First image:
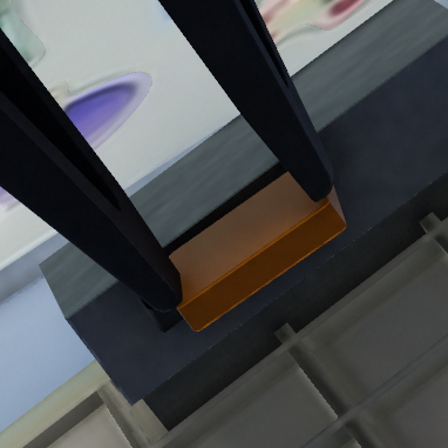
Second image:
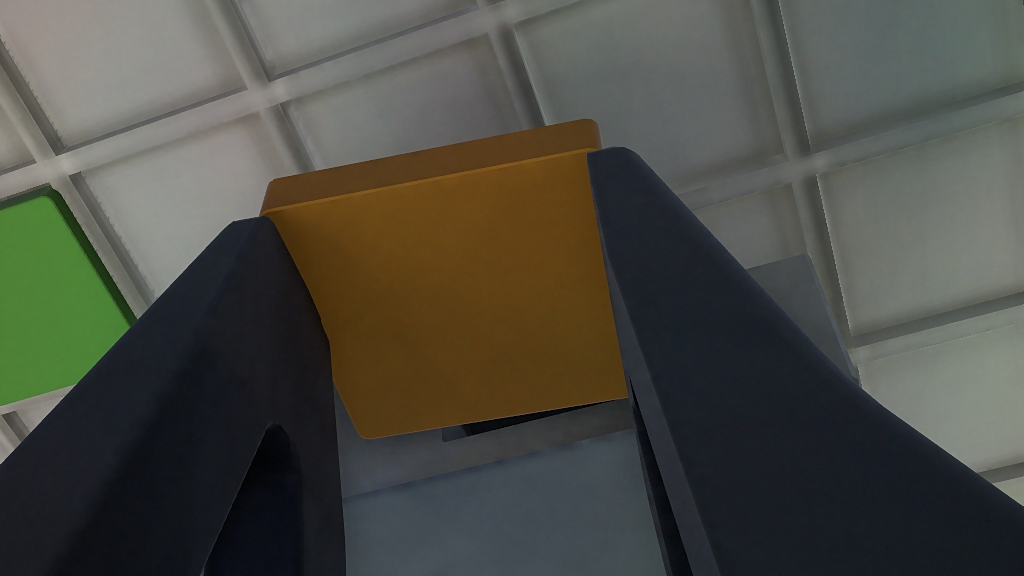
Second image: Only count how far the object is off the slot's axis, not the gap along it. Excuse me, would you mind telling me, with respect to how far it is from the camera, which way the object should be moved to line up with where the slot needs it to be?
Farther from the camera
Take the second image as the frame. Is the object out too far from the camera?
No
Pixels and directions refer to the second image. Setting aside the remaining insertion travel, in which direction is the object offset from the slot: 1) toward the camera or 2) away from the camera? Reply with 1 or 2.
1
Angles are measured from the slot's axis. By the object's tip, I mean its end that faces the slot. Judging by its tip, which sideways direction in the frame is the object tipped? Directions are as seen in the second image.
Left
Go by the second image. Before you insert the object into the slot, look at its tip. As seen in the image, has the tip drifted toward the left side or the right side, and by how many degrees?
The left side, 7 degrees
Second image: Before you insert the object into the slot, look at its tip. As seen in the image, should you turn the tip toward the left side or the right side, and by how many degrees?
The right side, 7 degrees
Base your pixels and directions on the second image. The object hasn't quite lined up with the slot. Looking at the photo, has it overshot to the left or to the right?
It has overshot to the left.
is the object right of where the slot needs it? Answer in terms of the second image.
no
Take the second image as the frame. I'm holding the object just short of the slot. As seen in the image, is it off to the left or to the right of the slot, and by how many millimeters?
To the left, 7 mm
